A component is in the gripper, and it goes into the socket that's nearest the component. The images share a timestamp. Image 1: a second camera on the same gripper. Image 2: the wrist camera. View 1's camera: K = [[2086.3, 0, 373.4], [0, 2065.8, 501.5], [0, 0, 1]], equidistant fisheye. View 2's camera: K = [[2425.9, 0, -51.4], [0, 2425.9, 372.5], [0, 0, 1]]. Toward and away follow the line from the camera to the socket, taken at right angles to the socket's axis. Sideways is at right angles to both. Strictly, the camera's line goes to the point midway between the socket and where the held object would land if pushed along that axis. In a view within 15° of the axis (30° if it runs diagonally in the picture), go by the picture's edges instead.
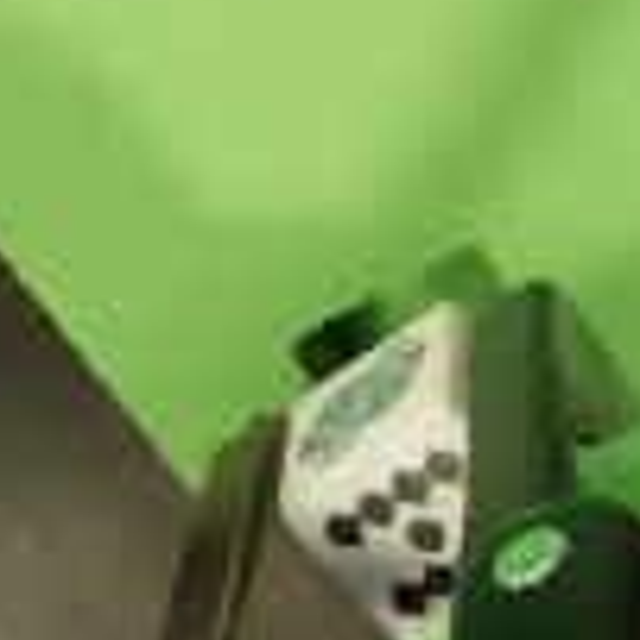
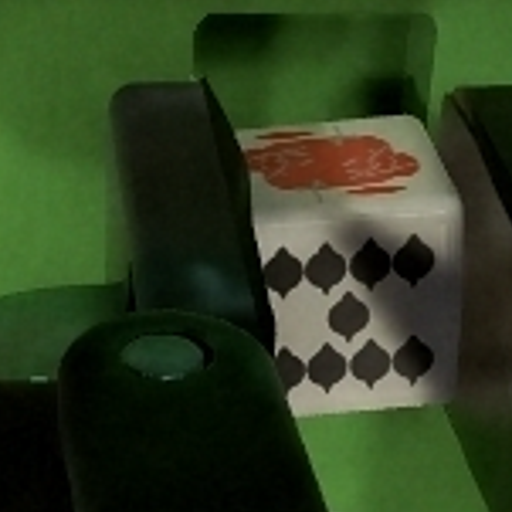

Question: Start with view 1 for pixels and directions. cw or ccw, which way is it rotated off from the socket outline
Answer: ccw

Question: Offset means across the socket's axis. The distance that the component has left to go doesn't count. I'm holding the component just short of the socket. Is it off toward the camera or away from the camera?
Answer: It's off toward the camera.

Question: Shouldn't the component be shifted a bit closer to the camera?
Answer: No

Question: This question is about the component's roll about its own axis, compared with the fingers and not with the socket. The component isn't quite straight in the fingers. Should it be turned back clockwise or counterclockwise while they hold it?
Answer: It should be turned back clockwise, 6.1 degrees.

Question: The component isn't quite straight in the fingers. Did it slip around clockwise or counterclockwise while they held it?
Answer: It slipped around counterclockwise, 6.1 degrees.
